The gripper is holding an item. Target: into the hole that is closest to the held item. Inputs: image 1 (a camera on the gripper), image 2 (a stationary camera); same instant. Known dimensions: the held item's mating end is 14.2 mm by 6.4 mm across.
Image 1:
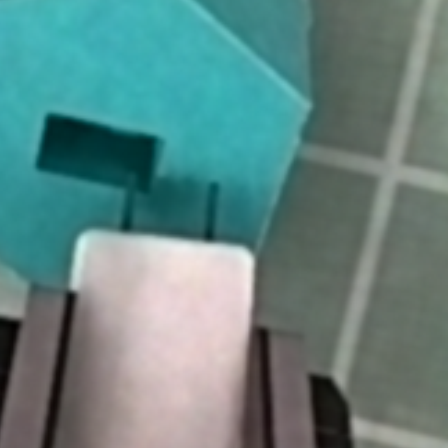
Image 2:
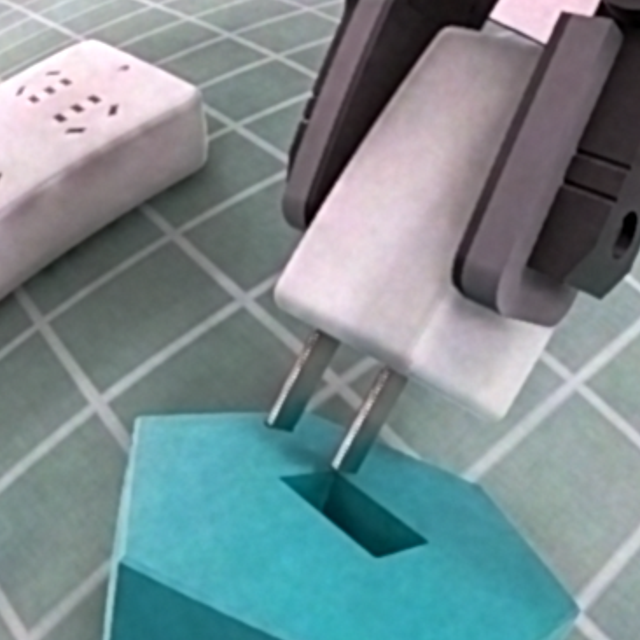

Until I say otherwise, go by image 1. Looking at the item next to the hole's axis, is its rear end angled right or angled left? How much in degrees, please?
Left, 1 degree
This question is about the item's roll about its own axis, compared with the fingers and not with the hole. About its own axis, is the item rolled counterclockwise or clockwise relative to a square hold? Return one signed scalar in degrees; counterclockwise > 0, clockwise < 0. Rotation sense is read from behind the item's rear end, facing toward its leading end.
7
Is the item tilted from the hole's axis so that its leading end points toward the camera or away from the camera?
Toward
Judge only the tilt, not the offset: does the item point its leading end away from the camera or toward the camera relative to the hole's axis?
Toward
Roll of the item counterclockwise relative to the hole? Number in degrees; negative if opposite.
8
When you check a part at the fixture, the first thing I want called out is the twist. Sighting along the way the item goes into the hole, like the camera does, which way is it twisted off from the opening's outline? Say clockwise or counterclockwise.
counterclockwise
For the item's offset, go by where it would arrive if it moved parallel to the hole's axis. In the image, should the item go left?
Yes
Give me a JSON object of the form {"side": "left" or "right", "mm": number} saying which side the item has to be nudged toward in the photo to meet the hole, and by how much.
{"side": "left", "mm": 12}
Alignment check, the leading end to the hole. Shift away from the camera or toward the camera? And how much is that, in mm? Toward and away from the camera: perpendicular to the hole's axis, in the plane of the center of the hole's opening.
Toward, 3 mm
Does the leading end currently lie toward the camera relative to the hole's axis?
No
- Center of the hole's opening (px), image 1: (99, 154)
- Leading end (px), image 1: (172, 188)
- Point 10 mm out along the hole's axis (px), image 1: (93, 191)
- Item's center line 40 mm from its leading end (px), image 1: (147, 410)
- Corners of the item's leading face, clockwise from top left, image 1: (128, 170), (219, 181), (215, 206), (126, 196)
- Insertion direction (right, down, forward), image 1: [0.07, -0.64, 0.77]
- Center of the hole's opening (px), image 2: (352, 509)
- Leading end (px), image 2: (309, 449)
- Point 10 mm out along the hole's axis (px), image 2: (379, 442)
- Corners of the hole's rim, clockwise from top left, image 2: (276, 477), (334, 470), (430, 542), (376, 558)
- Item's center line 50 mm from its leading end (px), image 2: (482, 149)
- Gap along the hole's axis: 2 mm
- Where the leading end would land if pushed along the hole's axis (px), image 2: (304, 462)
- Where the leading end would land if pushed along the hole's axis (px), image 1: (173, 180)
